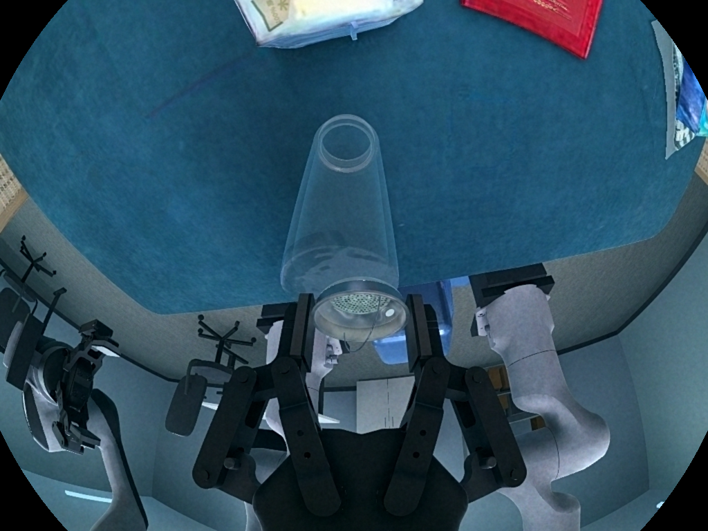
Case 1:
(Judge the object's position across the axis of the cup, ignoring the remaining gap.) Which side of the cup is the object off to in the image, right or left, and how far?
Right, 12 mm
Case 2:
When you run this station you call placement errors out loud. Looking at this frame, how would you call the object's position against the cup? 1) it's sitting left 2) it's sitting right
2
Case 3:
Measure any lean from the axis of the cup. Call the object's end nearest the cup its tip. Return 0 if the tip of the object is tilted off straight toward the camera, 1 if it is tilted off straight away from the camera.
1
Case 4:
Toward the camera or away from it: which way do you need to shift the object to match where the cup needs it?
Toward
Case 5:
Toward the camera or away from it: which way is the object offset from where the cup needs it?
Away
